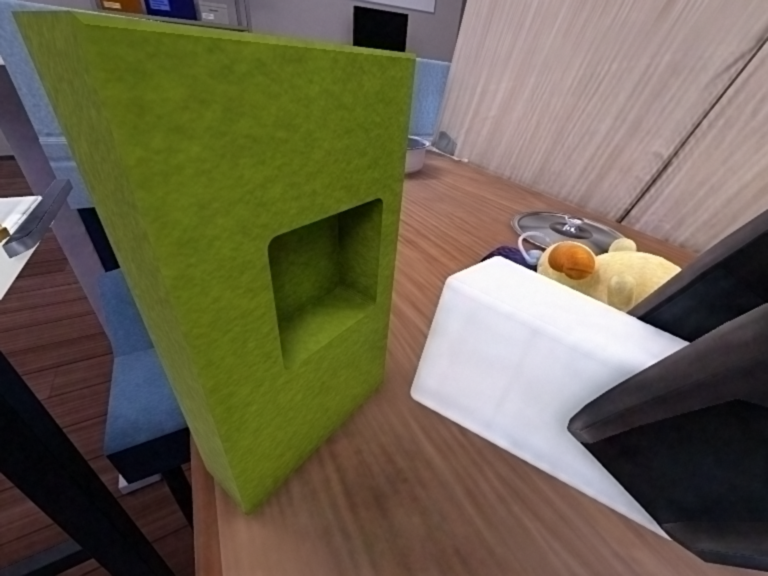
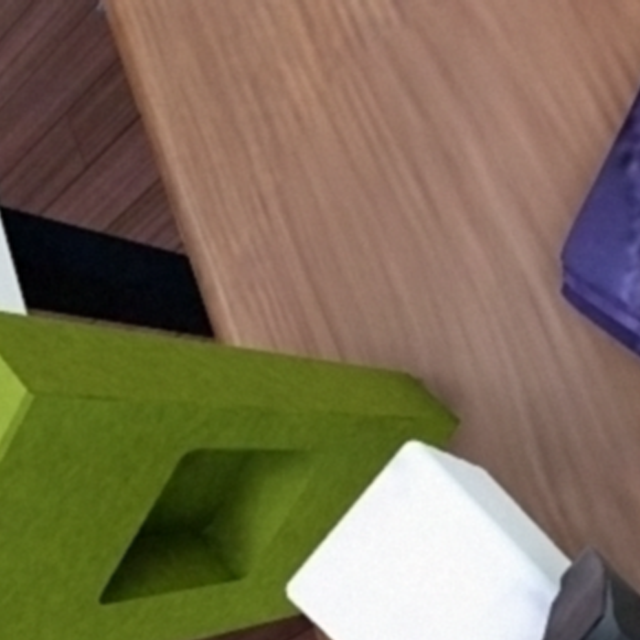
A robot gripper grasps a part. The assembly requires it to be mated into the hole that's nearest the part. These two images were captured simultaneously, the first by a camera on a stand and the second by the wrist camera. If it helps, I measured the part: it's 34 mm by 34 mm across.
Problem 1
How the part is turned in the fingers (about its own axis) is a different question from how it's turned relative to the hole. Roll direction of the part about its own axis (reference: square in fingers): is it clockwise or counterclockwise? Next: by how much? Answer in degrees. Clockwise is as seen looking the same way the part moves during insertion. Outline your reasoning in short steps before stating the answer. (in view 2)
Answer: Across its leading end, its midline runs from [330, 591] to [448, 451]
Square in the fingers, that would run from [336, 591] to [443, 449]
So it's rolled about 7° clockwise
Answer: 7° clockwise
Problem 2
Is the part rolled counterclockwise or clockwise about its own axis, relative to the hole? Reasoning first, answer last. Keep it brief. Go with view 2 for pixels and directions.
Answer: Across its leading end, its midline runs from [330, 591] to [448, 451]
Matched to the hole, that would run from [343, 589] to [438, 449]
So it's rolled about 13° clockwise
Answer: clockwise
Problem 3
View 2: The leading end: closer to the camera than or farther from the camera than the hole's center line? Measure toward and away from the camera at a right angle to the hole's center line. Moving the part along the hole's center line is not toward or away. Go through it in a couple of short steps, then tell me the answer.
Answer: View 2: leading end at [389, 521], hole at [220, 521]
View 1: leading end at [454, 320], hole at [335, 282]
Let g be the gap along the axis, d the offset away from view 2's camera, and s the offset to the right in view 2
s ≈ 22.3 mm
In view 2 it looks 18.9 mm out along the axis: 0.85 g + 0.53 d - 0.04 s = 18.9
In view 1 it looks -5.6 mm across the axis (down is positive): 0.99 d - 0.17 s = -5.6
Solving: g = 24.4 mm, d = -1.8 mm
Answer: closer
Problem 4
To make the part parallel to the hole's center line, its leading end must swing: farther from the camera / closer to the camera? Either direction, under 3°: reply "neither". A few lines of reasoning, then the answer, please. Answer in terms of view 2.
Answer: Leading end at [389, 521]
30 mm back along its center line: [501, 635]
If it were straight, that would be at [501, 635]
The difference has a component of 0.8 px farther from the camera
At about 1.5 px/mm, that's 0.8 / 1.5 = 0.5 mm
Its rear end leans asin(0.5 / 30) = 1° that way, so its leading end points closer to the camera
Answer: neither
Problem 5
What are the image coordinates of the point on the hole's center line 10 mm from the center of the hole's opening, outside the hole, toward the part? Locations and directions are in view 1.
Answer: [367, 298]
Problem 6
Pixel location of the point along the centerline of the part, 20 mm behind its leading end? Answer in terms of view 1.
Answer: [527, 357]
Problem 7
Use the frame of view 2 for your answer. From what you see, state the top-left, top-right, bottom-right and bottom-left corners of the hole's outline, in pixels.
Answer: [186, 448], [328, 449], [246, 578], [93, 606]
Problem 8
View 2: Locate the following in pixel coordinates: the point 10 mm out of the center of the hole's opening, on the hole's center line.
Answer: [250, 557]
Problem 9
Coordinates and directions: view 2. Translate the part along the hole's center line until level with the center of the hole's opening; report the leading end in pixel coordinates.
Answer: [310, 440]
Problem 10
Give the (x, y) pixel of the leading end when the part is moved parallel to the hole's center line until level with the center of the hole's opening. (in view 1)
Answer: [381, 285]
